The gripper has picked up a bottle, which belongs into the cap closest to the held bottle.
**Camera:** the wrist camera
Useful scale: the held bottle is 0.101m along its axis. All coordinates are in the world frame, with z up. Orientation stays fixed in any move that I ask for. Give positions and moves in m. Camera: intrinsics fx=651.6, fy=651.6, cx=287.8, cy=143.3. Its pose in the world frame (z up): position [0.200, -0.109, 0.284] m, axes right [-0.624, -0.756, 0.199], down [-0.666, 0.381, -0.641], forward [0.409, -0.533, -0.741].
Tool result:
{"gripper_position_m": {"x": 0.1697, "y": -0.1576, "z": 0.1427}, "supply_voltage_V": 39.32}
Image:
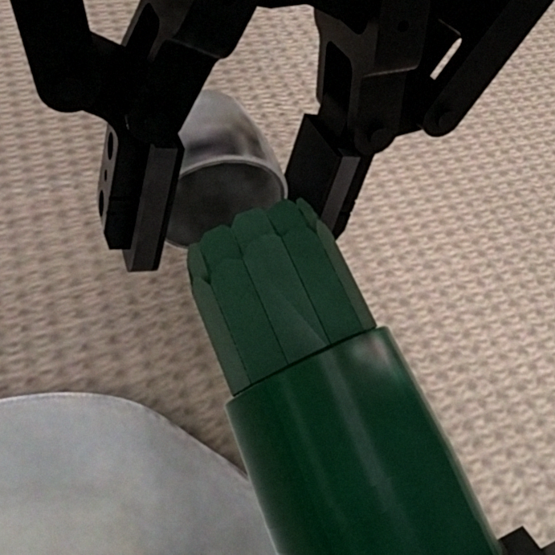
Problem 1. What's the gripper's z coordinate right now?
0.1427 m

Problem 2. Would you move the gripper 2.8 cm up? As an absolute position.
{"x": 0.1697, "y": -0.1576, "z": 0.1707}

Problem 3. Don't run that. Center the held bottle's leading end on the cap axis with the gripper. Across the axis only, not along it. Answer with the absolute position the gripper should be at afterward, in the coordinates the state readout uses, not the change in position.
{"x": 0.1671, "y": -0.1575, "z": 0.1220}

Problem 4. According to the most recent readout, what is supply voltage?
39.32 V
